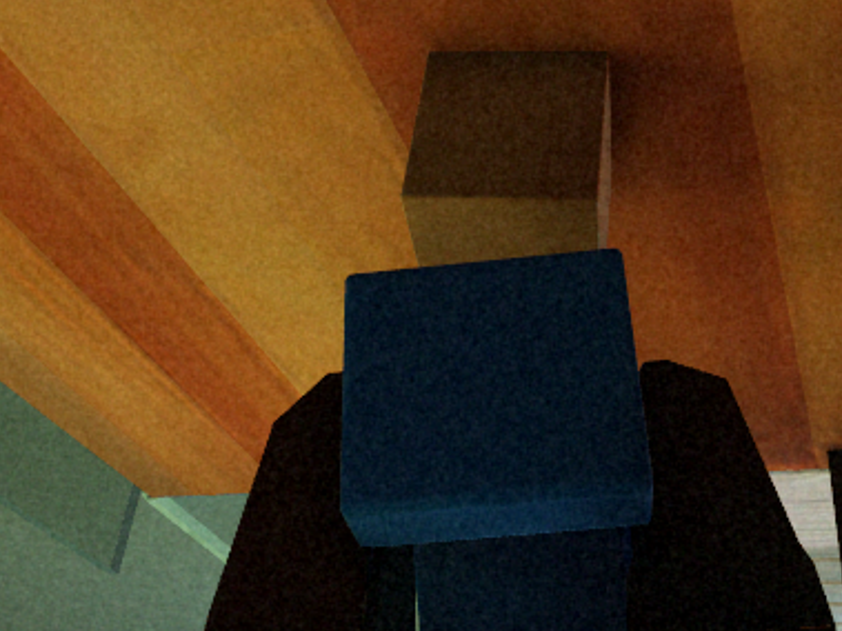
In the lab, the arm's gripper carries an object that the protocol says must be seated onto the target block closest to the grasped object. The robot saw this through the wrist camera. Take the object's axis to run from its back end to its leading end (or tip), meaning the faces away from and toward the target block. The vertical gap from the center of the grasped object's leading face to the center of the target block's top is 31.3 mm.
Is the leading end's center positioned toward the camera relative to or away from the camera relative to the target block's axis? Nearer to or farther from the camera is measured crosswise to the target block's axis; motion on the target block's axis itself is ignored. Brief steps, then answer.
Leading end at x=506, y=391, target block at x=506, y=259
Gap along the axis ≈ 31.3 mm
Pushed straight on, it lands at x=528, y=201
Its miss has a component of 60.2 px toward the camera
Scale that way ≈ 4.14 px/mm
Offset = 60.2 / 4.14 = 14.5 mm
=> Toward
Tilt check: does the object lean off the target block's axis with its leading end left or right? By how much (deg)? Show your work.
Leading end at x=506, y=391
20 mm back along its center line: x=516, y=538
If it were straight, that would be at x=490, y=536
The difference has a component of 26.2 px right
At about 8.41 px/mm, that's 26.2 / 8.41 = 3.1 mm
Its back end leans asin(3.1 / 20) = 9° that way, so its leading end points left
=> Left, 9°
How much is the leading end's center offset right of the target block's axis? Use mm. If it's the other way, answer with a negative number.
2.2
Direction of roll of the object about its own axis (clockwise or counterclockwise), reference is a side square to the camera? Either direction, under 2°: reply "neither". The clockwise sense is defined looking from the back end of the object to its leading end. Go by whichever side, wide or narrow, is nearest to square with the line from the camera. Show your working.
Across its leading end, its midline runs from x=392, y=401 to x=622, y=380
Square to the camera, that would run from x=391, y=398 to x=622, y=383
So it's rolled about 3° counterclockwise
=> Counterclockwise
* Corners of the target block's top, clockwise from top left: x=397, y=195, x=600, y=198, x=604, y=317, x=427, y=311
